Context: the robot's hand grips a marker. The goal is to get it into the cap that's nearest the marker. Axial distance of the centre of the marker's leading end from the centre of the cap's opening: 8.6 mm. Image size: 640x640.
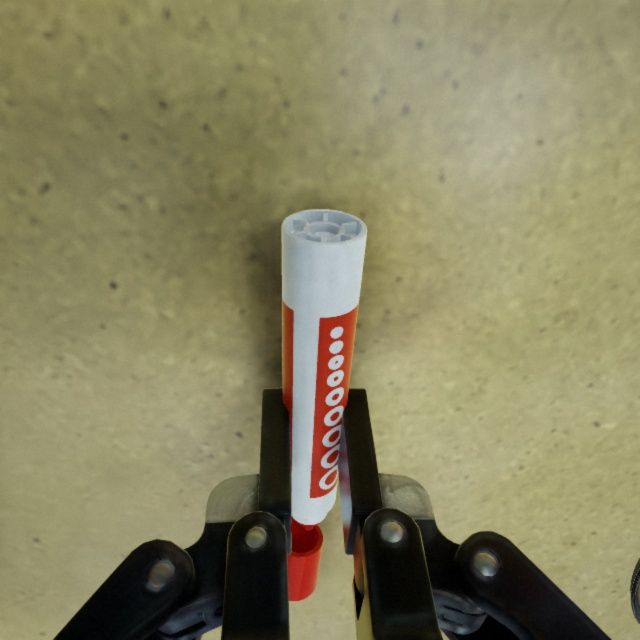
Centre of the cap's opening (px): [299, 535]
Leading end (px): [308, 526]
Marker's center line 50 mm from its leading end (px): [313, 419]
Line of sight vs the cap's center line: 38 deg
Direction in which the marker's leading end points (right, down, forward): [-0.05, 0.82, 0.57]
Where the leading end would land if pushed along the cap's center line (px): [305, 543]
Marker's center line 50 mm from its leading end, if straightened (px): [328, 407]
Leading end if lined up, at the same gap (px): [302, 518]

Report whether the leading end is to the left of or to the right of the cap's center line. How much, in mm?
Right, 2.3 mm

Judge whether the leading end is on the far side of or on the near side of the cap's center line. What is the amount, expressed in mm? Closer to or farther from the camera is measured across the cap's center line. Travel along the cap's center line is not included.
Near side, 2.5 mm

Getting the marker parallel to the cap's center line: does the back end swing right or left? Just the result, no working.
Right

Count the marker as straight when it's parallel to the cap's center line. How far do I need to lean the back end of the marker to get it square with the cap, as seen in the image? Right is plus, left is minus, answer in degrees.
4°

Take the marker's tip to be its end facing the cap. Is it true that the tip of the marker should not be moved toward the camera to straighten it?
No
